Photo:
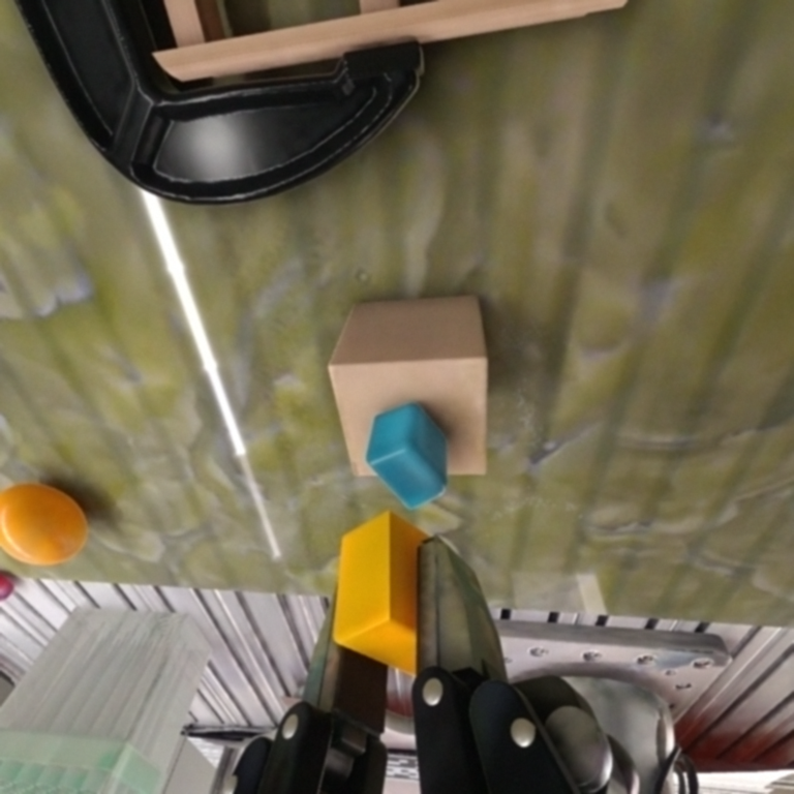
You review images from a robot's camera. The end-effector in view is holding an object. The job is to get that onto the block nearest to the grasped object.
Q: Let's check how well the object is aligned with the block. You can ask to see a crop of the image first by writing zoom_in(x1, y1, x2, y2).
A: zoom_in(190, 350, 580, 740)
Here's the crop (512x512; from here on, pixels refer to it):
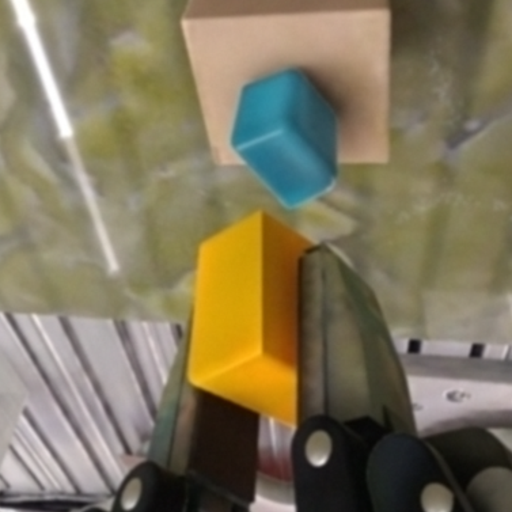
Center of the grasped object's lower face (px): (278, 253)
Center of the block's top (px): (288, 171)
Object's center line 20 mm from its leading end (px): (280, 338)
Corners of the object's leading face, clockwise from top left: (198, 240), (260, 203), (353, 265), (293, 294)
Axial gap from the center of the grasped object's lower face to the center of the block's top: 28 mm
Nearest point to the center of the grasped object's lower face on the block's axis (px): (280, 257)
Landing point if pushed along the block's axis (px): (286, 167)

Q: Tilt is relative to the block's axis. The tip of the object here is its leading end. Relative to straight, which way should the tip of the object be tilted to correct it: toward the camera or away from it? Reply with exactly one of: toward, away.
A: away

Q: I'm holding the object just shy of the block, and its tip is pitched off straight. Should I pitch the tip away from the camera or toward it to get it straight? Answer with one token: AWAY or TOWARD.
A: AWAY

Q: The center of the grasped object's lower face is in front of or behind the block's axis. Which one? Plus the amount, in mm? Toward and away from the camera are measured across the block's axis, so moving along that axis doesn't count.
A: 2 mm in front

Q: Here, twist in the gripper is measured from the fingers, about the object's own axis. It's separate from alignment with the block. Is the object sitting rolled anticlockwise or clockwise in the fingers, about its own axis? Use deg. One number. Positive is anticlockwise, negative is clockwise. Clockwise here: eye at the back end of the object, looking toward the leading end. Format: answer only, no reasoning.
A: +6

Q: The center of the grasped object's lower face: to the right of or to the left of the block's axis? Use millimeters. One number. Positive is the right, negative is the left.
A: -1
